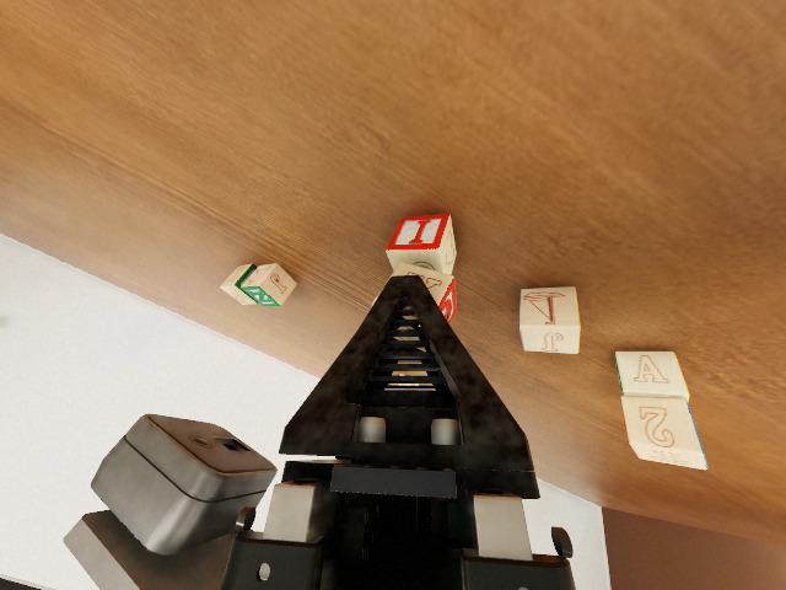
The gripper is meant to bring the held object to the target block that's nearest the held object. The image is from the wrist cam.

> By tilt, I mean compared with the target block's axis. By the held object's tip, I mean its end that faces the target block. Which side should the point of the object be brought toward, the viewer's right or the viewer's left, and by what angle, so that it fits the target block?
The viewer's left, 11°

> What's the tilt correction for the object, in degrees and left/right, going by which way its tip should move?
11° left

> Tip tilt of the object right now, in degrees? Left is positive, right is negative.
-11°

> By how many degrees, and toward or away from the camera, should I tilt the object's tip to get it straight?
8 degrees, away from the camera.

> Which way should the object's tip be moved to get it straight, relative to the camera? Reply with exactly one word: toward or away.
away

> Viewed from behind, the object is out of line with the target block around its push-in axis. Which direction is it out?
Clockwise

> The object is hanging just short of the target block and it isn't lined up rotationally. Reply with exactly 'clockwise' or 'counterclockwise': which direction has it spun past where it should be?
clockwise

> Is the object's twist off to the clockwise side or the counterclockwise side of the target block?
clockwise

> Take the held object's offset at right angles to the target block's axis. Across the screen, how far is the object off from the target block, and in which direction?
9.5 mm to the right

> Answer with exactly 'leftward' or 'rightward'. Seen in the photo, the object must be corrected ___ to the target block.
leftward
